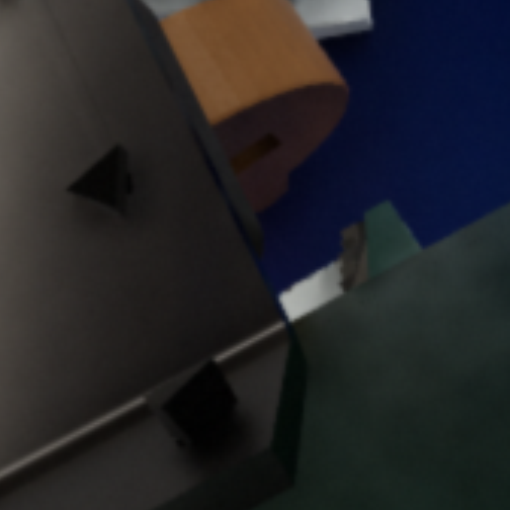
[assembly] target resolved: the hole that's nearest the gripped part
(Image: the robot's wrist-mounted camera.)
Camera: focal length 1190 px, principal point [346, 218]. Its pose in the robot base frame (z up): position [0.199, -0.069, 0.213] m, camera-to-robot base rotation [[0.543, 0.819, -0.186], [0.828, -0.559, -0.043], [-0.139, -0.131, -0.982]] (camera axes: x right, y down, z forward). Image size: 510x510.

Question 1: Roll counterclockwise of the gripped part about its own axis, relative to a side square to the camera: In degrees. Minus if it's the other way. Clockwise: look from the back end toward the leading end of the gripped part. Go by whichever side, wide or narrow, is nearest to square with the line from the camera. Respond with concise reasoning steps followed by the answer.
Across its leading end, its midline runs from [250, 318] to [366, 250]
Square to the camera, that would run from [247, 316] to [368, 253]
So it's rolled about 9° counterclockwise
Answer: 9

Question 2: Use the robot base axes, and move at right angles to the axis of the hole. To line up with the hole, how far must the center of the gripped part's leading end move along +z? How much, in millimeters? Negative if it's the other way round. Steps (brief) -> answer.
Move right ≈ -2.4 mm, along [0.00, 0.99, -0.11]
Move to the far side ≈ 5.2 mm, along [0.00, -0.11, -0.99]
z: -2.4 × -0.11 + 5.2 × -0.99 = -4.9 mm
Answer: -4.9

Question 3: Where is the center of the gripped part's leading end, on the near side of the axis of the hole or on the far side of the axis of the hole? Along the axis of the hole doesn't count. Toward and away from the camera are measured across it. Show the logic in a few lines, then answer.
Leading end at [308, 284], hole at [219, 176]
Gap along the axis ≈ 22.6 mm
Pushed straight in, it lands at [228, 160]
Its miss has a component of 9.3 px to the near side
Scale that way ≈ 1.8 px/mm
Offset = 9.3 / 1.8 = 5.2 mm
Answer: near side

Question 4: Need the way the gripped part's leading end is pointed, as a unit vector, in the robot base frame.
[-0.99, 0.08, -0.13]

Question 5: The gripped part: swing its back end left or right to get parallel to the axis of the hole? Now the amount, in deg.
right, 5 deg

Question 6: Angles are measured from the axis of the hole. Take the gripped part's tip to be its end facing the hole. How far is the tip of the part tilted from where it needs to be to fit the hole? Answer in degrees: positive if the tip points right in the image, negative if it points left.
+5°

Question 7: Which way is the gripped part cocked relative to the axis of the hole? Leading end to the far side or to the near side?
far side

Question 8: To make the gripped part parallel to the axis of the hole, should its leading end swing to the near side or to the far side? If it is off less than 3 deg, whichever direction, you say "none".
near side

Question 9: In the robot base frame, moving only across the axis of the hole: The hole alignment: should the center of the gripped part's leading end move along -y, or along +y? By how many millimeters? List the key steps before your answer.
Move right ≈ -2.4 mm, along [0.00, 0.99, -0.11]
Move to the far side ≈ 5.2 mm, along [0.00, -0.11, -0.99]
y: -2.4 × 0.99 + 5.2 × -0.11 = -2.9 mm
Answer: -y, 2.9 mm

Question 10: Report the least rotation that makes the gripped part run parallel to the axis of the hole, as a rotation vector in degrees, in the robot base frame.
[0, 8, 5]
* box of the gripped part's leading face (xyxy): [241, 245, 372, 321]
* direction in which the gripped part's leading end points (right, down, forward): [-0.45, -0.84, 0.31]
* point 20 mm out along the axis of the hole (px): [288, 283]
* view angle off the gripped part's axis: 74 deg
